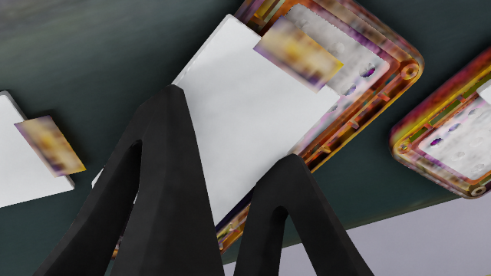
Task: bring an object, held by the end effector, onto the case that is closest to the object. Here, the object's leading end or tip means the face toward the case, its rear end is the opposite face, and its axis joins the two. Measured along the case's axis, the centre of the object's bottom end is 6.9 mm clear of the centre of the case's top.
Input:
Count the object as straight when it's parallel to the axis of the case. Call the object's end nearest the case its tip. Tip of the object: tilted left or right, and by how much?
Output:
Left by 8.6°
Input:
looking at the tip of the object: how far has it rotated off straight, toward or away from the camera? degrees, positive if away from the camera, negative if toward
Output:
+5.0°
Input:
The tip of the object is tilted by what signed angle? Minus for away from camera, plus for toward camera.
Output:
-5.0°
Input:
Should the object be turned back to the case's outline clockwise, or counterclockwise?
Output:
counterclockwise
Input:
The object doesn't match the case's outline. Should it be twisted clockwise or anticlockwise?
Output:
anticlockwise
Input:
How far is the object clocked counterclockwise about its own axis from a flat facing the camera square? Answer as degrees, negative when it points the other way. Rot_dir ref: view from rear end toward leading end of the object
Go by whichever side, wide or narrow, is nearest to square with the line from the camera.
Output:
+33.4
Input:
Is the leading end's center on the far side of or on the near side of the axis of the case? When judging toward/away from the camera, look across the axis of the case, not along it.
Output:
near side
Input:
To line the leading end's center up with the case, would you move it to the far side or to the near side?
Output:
far side
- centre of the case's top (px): [226, 165]
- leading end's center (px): [216, 136]
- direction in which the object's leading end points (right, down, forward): [-0.28, -0.60, 0.75]
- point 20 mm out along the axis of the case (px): [234, 217]
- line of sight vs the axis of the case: 47.9 deg
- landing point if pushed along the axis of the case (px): [214, 119]
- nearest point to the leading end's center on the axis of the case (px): [229, 182]
